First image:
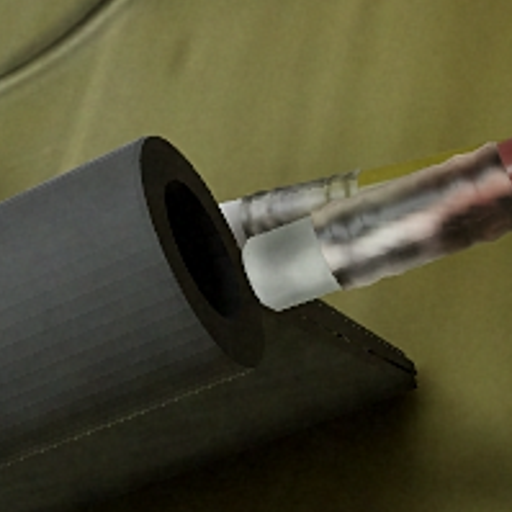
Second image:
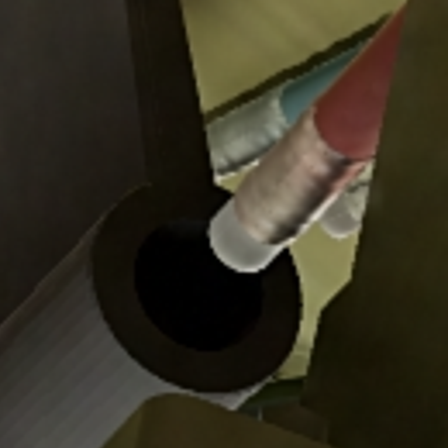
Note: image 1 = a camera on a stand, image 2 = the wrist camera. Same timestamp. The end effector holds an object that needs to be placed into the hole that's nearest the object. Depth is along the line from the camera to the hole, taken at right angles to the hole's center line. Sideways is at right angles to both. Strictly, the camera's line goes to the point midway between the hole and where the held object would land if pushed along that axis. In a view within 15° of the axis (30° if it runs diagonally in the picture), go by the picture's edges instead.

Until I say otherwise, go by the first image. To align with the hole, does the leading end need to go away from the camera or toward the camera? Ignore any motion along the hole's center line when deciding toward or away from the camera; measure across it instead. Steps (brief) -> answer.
The first image: leading end at (255, 277), hole at (203, 248)
The second image: leading end at (237, 244), hole at (199, 283)
Let g be the gap along the axis, d the offset away from the first image's camera, and s the offset downward in the first image
s ≈ 3.9 mm
In the first image it looks 3.0 mm out along the axis: 0.96 g + 0.29 d = 3.0
In the second image it looks -0.3 mm across the axis (down is positive): -0.95 d + 0.32 s = -0.3
Solving: g = 2.6 mm, d = 1.6 mm
Answer: Toward
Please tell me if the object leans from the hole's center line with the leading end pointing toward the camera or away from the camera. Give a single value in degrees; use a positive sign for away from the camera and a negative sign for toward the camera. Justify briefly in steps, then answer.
Leading end at (255, 277)
10 mm back along its center line: (364, 237)
If it were straight, that would be at (361, 234)
The difference has a component of 1.3 px away from the camera
At about 2.45 px/mm, that's 1.3 / 2.45 = 0.5 mm
Its back end leans asin(0.5 / 10) = 3° that way, so its leading end points toward the camera
Answer: -3
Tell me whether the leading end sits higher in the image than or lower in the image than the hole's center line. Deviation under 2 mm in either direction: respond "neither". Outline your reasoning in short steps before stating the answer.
Leading end at (255, 277), hole at (203, 248)
Gap along the axis ≈ 2.7 mm
Pushed straight in, it lands at (227, 288)
Its miss has a component of 46.1 px down in the image
Scale that way ≈ 11.73 px/mm
Offset = 46.1 / 11.73 = 3.9 mm
Answer: Lower
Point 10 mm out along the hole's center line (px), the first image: (308, 204)
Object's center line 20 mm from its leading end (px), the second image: (334, 140)
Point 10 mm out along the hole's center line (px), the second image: (245, 240)
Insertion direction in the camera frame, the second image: [-0.48, 0.52, 0.71]
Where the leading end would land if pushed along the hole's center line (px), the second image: (225, 255)
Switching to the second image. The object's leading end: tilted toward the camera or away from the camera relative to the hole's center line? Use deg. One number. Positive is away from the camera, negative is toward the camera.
-3
